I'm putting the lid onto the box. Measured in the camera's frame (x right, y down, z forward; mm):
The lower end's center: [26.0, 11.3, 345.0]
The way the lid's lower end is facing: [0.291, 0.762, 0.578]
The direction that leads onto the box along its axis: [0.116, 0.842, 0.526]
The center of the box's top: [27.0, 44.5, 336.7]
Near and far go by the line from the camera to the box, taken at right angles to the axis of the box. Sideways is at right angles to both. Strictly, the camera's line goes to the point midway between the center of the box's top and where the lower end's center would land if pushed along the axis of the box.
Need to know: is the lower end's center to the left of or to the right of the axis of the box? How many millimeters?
Right, 1.6 mm
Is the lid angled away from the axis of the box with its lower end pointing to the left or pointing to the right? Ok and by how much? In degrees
Right, 10 deg
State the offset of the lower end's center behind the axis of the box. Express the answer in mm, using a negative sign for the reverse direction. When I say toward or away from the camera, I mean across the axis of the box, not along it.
24.6
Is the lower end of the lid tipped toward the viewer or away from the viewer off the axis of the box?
Away
